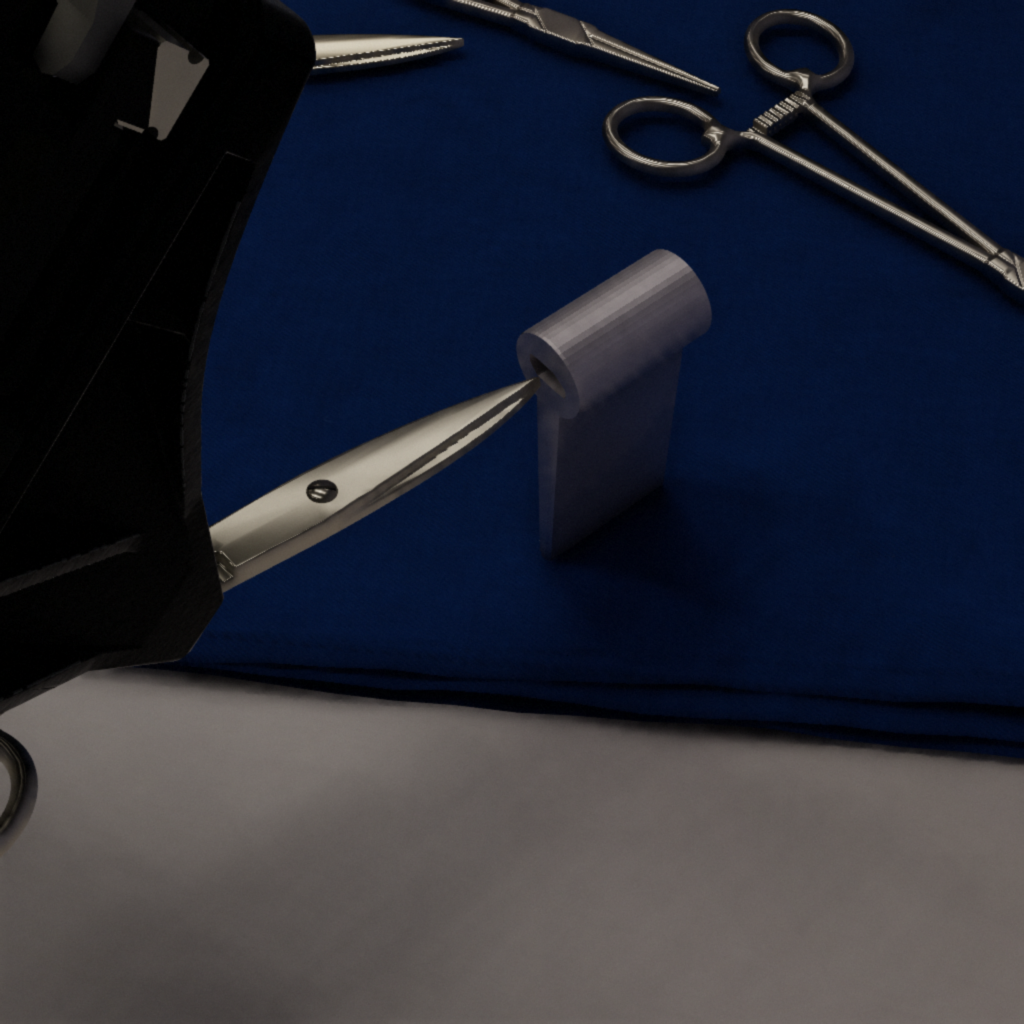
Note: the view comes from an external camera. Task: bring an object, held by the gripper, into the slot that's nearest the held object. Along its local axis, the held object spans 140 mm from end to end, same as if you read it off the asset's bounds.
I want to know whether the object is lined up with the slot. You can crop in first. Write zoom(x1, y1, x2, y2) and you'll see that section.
zoom(380, 320, 570, 510)
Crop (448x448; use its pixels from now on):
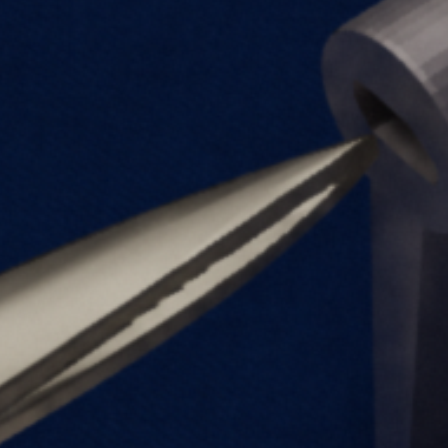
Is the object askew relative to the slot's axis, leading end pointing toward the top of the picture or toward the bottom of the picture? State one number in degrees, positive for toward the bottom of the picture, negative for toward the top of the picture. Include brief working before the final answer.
Leading end at [377, 144]
30 mm back along its center line: [58, 321]
If it were straight, that would be at [58, 348]
The difference has a component of 22.5 px toward the top of the picture
At about 13.96 px/mm, that's 22.5 / 13.96 = 1.6 mm
Its back end leans asin(1.6 / 30) = 3° that way, so its leading end points toward the bottom of the picture
Final answer: 3
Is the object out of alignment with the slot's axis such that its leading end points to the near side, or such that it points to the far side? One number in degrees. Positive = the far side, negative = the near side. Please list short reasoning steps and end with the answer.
If it were straight, the object would be seen about 65° from end-on
It's seen about 60° from end-on
Its back end leans 65 - 60 = 5° to the near side, so its leading end points to the far side
Final answer: 5
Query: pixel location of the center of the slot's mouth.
[395, 132]
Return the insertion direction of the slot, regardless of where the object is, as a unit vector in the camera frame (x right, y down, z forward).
[0.77, -0.52, 0.37]
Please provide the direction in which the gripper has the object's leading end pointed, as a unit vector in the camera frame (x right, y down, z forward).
[0.77, -0.45, 0.45]
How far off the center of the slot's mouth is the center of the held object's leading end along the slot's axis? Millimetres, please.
1.7 mm
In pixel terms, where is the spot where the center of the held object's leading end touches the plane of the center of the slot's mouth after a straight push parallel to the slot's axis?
[395, 133]
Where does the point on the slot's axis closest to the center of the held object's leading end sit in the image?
[377, 143]
